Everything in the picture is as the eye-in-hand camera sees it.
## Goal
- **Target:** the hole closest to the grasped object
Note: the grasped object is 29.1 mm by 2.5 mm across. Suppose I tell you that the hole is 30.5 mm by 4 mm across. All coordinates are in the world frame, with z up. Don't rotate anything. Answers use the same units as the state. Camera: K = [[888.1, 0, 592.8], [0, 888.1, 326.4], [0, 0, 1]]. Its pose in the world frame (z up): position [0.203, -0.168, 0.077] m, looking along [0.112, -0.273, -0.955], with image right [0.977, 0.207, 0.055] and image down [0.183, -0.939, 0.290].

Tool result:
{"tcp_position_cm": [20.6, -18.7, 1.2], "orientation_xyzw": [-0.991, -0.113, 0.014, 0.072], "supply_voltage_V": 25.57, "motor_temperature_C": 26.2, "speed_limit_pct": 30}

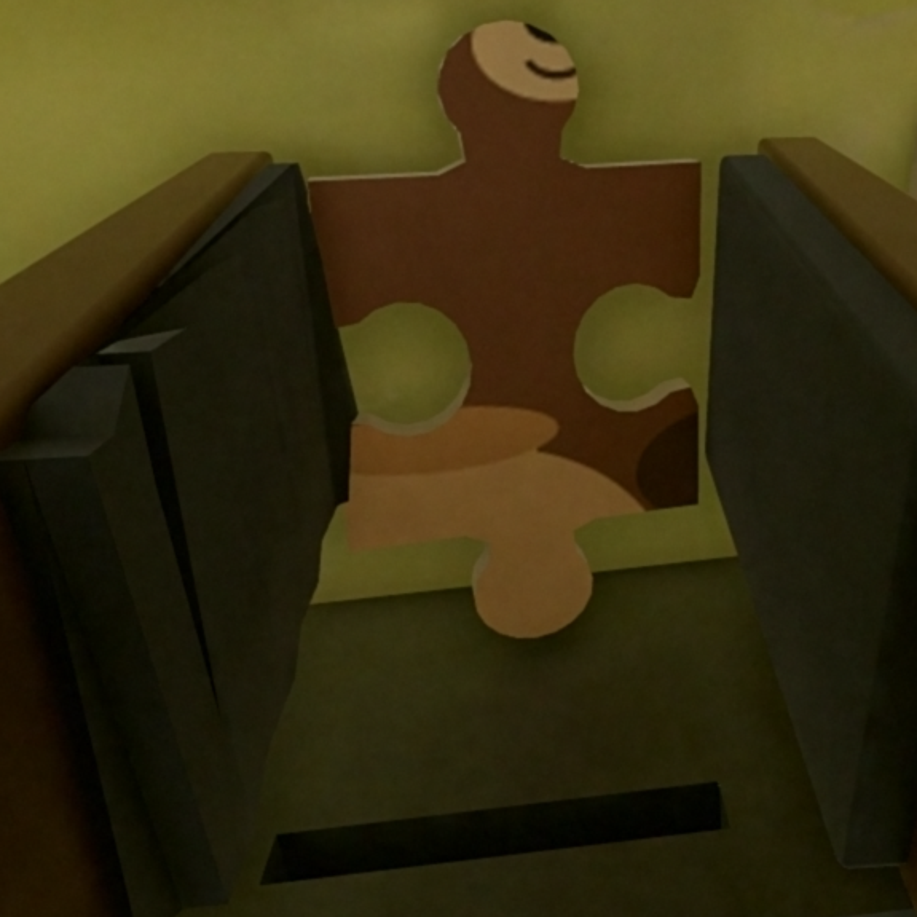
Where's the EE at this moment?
[20.6, -18.7, 1.2]

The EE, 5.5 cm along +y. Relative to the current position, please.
[0.0, 5.5, 0.0]

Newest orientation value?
[-0.991, -0.113, 0.014, 0.072]

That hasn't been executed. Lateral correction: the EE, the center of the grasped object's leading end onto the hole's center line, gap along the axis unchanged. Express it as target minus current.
[-0.2, -0.1, 1.9]
